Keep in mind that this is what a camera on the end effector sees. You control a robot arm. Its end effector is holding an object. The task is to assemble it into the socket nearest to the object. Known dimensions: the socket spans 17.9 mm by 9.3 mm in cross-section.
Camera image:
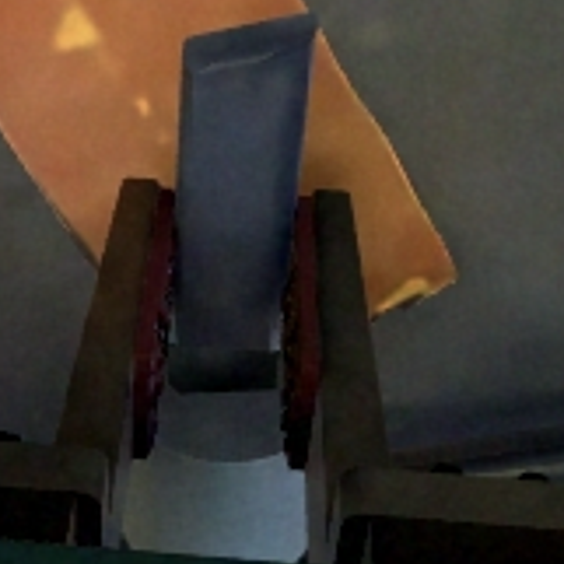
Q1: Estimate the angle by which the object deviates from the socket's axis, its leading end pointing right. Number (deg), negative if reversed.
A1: -1
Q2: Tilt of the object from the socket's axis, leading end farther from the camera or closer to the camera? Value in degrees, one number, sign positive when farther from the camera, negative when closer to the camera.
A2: -10
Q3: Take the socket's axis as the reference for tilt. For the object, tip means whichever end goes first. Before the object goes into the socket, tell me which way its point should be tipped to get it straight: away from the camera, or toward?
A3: Away
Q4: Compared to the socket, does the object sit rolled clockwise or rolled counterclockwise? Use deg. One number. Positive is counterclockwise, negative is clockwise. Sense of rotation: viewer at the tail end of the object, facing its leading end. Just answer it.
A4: -8
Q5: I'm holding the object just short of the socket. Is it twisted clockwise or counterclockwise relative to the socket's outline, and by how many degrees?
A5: Clockwise, 8 degrees.
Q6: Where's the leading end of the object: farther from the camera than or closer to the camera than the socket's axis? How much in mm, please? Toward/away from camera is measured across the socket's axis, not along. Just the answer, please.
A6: 3.1 mm farther
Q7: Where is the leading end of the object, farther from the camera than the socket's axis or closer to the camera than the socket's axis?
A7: Farther
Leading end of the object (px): (223, 339)
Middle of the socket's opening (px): (225, 367)
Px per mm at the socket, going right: 6.6
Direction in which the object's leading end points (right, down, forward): [-0.02, 0.78, 0.62]
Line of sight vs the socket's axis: 39°
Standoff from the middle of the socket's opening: 3.1 mm
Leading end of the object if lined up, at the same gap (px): (226, 355)
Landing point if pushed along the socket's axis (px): (223, 351)
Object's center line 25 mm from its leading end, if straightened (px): (231, 221)
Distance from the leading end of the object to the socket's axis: 3.1 mm
